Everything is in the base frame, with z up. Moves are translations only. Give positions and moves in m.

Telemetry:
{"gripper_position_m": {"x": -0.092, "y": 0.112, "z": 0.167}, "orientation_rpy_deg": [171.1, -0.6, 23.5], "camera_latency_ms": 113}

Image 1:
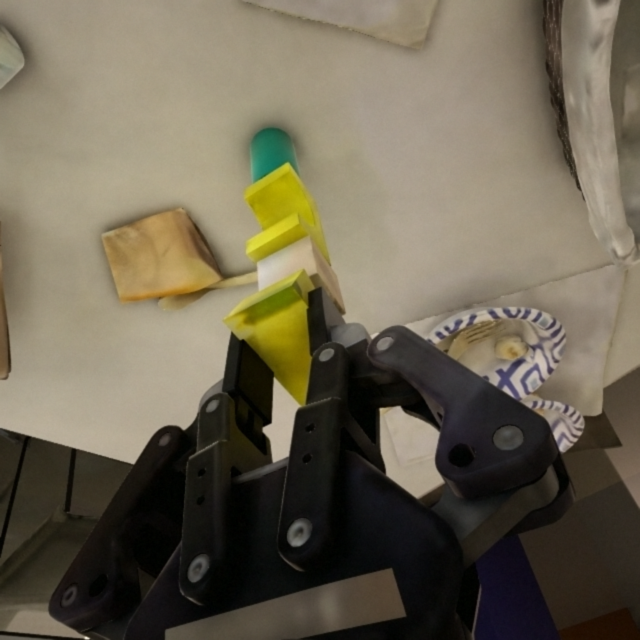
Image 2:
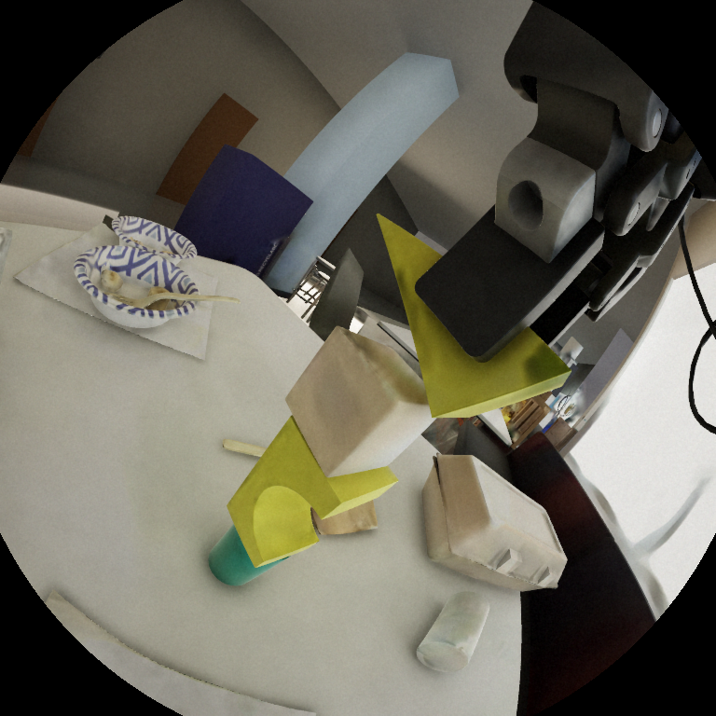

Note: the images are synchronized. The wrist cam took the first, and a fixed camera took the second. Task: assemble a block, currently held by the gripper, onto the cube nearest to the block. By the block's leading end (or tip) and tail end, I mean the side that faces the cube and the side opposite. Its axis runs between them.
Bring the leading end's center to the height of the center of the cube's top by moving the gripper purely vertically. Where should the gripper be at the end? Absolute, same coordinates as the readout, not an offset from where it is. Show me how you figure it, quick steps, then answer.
Now at {"x": -0.092, "y": 0.112, "z": 0.167}
Move by {"x": 0.000, "y": 0.000, "z": -0.017}
x: -0.092 + 0.000 = -0.092
y: 0.112 + 0.000 = 0.112
z: 0.167 - 0.017 = 0.150
Final answer: {"x": -0.092, "y": 0.112, "z": 0.150}

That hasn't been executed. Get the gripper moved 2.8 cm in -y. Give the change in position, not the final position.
{"x": 0.000, "y": -0.028, "z": 0.000}
